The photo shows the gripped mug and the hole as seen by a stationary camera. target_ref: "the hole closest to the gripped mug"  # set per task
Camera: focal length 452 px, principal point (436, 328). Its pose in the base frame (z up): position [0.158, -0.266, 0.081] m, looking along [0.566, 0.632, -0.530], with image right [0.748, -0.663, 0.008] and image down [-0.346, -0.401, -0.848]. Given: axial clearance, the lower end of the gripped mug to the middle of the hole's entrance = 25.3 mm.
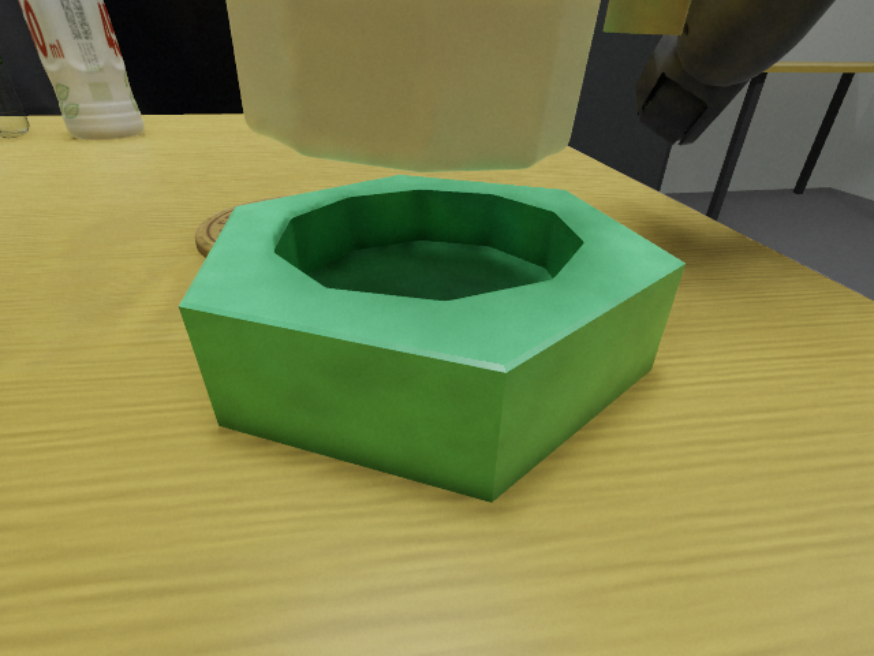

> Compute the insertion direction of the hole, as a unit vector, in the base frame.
[0.00, 0.00, -1.00]
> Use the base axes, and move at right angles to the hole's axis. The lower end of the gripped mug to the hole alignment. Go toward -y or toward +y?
-y
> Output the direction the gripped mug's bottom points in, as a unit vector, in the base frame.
[-0.04, 0.07, -1.00]
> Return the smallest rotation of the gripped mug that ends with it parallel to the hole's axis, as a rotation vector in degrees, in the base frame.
[-4, -2, 0]
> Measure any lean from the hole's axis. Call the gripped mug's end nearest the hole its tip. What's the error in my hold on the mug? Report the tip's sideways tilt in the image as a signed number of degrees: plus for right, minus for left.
-4°
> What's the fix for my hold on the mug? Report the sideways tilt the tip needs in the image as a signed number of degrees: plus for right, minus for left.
4°
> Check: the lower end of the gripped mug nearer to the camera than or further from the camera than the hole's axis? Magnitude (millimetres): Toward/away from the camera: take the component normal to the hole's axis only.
Further, 5 mm
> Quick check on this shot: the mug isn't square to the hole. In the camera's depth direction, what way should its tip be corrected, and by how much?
Toward the camera, 2°
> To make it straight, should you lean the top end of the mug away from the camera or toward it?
away
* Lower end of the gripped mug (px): (411, 135)
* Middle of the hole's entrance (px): (429, 229)
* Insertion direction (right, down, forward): [-0.01, 0.85, 0.53]
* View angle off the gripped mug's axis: 79 degrees
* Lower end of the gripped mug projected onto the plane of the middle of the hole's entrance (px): (412, 224)
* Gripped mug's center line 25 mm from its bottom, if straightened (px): (408, 25)
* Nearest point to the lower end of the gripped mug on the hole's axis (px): (429, 138)
